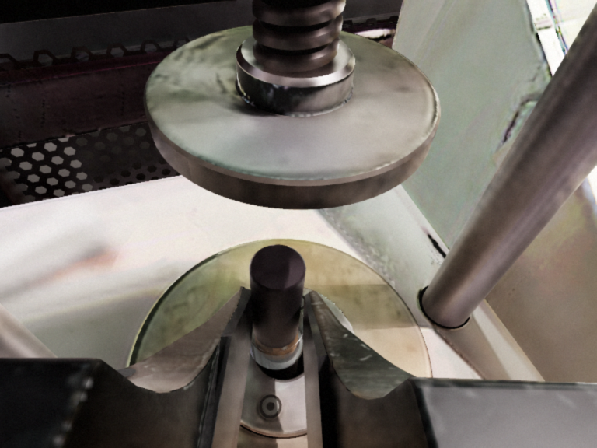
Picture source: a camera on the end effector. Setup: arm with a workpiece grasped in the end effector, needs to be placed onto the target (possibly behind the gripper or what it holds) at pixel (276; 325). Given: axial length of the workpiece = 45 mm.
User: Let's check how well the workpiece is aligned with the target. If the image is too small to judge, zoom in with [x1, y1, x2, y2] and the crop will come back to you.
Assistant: [200, 250, 370, 420]
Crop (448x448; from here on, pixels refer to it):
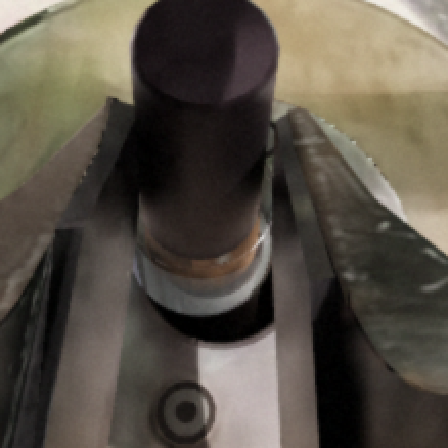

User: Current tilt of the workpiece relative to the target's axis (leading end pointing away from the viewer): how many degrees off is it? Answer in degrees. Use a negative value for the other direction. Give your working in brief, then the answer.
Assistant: Leading end at (200, 204)
30 mm back along its center line: (203, 106)
If it were straight, that would be at (202, 101)
The difference has a component of 4.4 px toward the viewer
At about 6.69 px/mm, that's 4.4 / 6.69 = 0.7 mm
Its rear end leans asin(0.7 / 30) = 1° that way, so its leading end points away from the viewer
Answer: 1

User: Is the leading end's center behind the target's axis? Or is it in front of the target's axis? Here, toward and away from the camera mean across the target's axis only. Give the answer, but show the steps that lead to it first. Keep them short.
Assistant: Leading end at (200, 204), target at (202, 198)
Gap along the axis ≈ 2.3 mm
Pushed straight on, it lands at (200, 211)
Its miss has a component of 13.0 px toward the viewer
Scale that way ≈ 6.03 px/mm
Offset = 13.0 / 6.03 = 2.2 mm
Answer: in front

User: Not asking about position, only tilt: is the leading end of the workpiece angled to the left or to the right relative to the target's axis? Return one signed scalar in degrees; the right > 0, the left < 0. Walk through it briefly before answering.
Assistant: Leading end at (200, 204)
30 mm back along its center line: (203, 106)
If it were straight, that would be at (202, 101)
The difference has a component of 1.1 px to the right
At about 7.71 px/mm, that's 1.1 / 7.71 = 0.1 mm
Its rear end leans asin(0.1 / 30) = 0° that way
Answer: 0

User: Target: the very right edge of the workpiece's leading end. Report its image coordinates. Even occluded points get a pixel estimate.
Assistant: (259, 205)

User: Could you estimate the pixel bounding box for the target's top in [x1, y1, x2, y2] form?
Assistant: [125, 130, 279, 273]

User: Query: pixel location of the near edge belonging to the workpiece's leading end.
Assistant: (199, 262)

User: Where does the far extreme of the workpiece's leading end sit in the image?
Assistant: (201, 151)

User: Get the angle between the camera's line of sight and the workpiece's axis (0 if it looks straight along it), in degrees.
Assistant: 24°

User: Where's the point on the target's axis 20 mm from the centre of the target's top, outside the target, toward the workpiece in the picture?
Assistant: (204, 134)

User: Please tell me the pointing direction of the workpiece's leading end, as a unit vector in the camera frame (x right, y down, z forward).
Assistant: [-0.06, 0.63, 0.77]

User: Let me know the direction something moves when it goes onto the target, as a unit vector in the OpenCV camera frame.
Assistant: [-0.05, 0.65, 0.76]

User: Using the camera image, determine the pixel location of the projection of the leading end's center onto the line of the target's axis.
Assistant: (202, 191)
